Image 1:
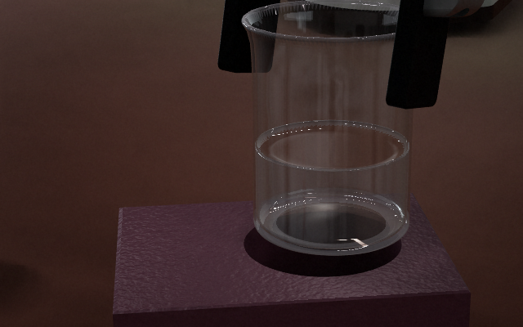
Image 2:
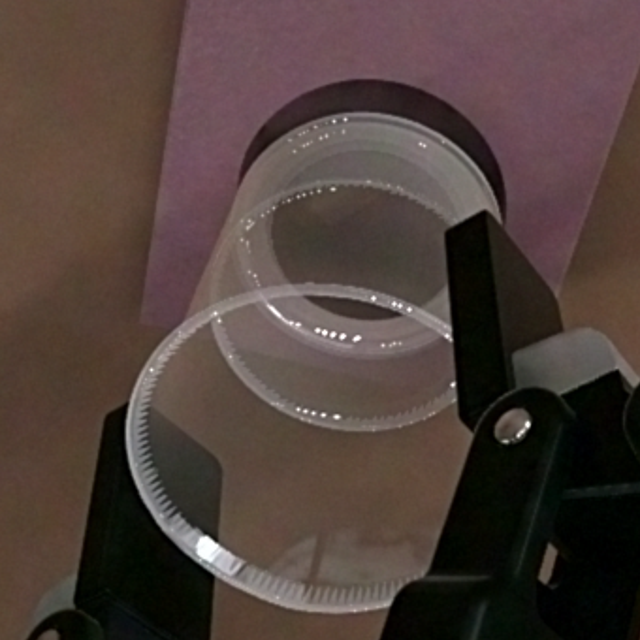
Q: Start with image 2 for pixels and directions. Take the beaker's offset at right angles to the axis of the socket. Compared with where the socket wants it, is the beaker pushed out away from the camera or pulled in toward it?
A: Pushed out
